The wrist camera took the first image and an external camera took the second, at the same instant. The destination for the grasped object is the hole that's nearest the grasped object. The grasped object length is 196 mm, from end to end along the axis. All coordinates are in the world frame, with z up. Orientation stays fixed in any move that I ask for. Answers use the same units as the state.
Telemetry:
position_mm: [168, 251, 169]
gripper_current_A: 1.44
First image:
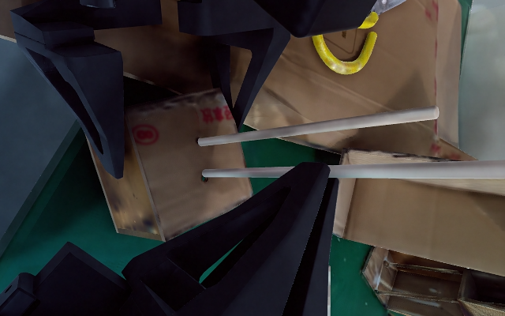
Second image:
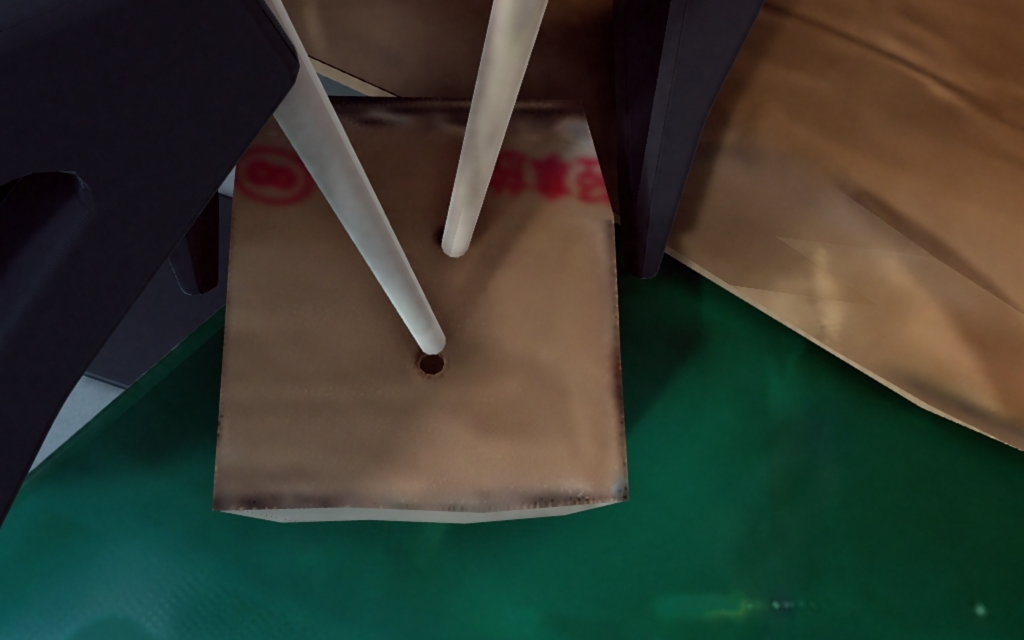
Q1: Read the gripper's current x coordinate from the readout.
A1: 168
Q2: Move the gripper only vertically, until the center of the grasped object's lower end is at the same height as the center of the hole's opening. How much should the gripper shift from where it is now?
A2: [0, 0, -1]
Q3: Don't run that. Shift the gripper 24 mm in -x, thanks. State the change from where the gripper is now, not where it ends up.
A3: [-24, 0, 0]
